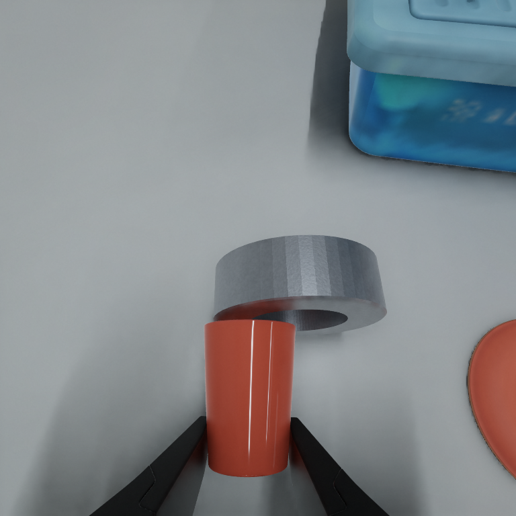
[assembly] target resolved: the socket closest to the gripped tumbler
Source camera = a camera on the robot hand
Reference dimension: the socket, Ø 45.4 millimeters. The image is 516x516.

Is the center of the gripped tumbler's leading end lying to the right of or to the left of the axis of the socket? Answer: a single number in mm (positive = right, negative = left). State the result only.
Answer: -22.0
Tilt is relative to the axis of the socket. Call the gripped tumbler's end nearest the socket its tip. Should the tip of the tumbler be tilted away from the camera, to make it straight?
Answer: Yes
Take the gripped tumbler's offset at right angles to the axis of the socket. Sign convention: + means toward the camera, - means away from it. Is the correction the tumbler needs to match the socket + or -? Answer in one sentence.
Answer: The correction is -.
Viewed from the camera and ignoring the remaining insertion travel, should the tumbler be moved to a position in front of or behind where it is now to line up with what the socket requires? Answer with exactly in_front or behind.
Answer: behind
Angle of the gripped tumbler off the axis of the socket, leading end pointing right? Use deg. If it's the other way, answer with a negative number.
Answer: 1.3
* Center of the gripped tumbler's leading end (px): [249, 326]
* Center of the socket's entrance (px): [297, 321]
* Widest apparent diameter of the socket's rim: 99 px
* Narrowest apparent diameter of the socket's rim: 21 px
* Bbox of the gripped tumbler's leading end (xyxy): [204, 319, 295, 332]
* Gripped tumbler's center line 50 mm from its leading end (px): [248, 455]
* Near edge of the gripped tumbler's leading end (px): [245, 319]
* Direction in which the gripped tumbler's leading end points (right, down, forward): [0.00, -0.94, 0.35]
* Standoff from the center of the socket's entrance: 2.7 mm
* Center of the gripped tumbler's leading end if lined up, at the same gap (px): [298, 327]
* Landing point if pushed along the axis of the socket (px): [249, 320]
